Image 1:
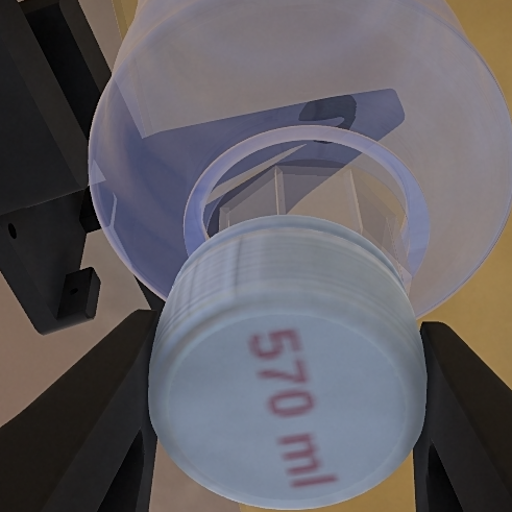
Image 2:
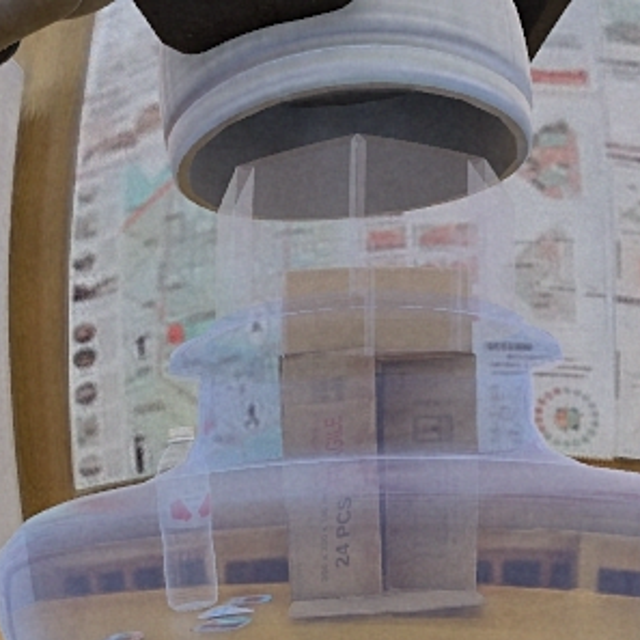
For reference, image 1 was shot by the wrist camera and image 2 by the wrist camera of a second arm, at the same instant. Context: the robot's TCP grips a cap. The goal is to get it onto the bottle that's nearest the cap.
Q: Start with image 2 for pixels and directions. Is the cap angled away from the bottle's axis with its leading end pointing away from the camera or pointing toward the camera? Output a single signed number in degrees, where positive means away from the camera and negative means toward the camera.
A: 1
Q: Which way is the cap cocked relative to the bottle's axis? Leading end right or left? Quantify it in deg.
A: 5° right
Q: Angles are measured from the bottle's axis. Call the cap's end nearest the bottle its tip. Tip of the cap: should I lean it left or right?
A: Left.
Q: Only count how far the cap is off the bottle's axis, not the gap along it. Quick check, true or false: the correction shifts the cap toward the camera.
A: False
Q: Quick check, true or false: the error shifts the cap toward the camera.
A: True
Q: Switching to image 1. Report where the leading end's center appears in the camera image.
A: x=288, y=317
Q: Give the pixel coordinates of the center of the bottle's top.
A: x=312, y=304
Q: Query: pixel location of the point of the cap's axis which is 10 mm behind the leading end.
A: x=287, y=365
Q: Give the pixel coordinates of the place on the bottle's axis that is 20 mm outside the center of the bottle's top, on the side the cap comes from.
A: x=323, y=413
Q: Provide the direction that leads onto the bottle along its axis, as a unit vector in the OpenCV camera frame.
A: [-0.02, -0.50, 0.86]
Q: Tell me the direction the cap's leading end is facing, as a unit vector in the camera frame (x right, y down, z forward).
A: [0.03, -0.44, 0.90]
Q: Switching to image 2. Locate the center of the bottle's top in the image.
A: x=365, y=198
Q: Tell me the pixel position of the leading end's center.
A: x=352, y=164
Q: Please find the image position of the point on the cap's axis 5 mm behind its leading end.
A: x=348, y=124
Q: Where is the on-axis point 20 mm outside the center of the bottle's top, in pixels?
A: x=366, y=52
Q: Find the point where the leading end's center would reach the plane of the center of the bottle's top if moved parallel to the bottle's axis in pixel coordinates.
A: x=352, y=186
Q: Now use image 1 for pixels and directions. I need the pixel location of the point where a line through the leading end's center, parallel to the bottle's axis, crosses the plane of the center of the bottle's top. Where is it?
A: x=287, y=305
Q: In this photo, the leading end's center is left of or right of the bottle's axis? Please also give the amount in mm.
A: 3.3 mm left
